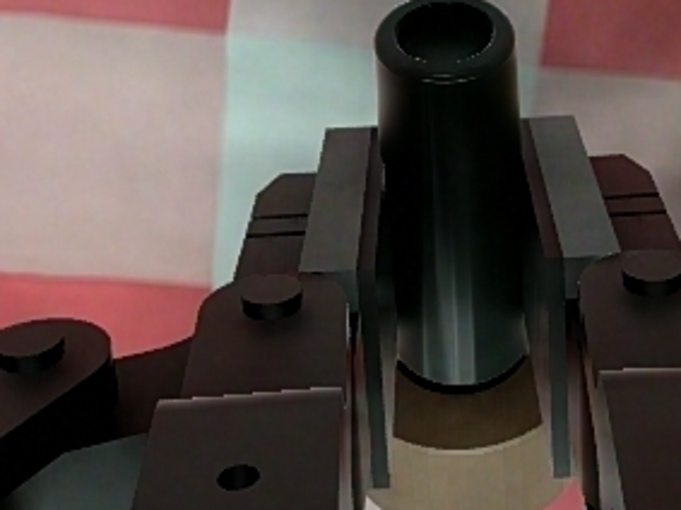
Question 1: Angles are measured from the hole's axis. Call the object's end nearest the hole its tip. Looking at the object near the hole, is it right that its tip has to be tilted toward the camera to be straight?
No

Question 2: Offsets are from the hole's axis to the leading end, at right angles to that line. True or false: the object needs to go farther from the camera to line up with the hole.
True
